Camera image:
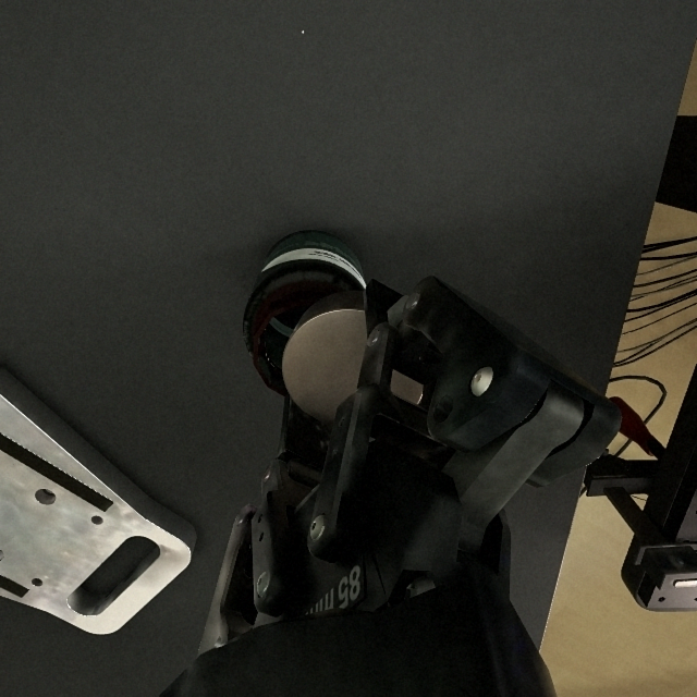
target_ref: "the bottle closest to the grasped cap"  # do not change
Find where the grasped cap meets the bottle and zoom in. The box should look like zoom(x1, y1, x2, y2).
zoom(200, 110, 510, 420)
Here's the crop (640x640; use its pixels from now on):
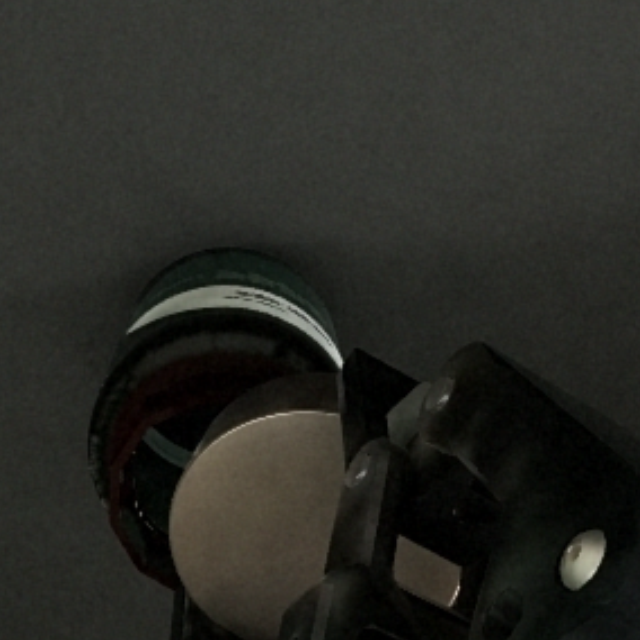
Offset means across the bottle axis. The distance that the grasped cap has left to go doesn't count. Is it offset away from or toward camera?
Toward
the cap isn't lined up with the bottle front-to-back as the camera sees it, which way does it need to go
back, away from the camera
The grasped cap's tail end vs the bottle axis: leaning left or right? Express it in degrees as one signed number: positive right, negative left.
-11
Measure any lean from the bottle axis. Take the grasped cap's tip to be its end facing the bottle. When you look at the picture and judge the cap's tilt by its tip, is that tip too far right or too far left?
The tip is too far right.
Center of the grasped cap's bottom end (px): (327, 500)
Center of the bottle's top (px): (223, 503)
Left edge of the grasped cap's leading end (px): (191, 496)
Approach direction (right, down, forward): [-0.05, -0.41, 0.91]
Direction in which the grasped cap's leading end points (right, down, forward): [0.14, -0.46, 0.88]
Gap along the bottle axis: 12.3 mm
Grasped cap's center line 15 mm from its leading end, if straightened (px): (332, 534)
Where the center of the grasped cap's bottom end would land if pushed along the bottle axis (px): (322, 476)
